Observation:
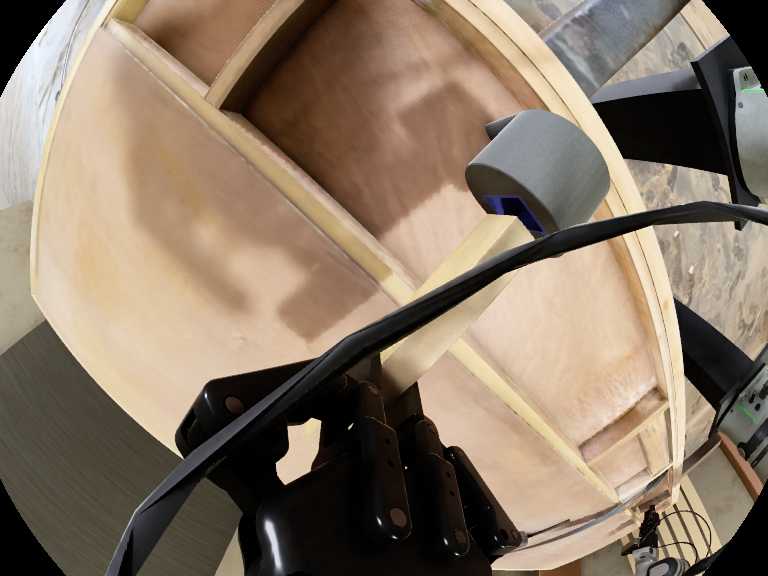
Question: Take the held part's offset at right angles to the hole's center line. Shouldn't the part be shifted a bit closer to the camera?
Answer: Yes
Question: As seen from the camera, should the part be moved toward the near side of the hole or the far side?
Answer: near
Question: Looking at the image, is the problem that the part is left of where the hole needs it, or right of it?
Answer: It's right of it.
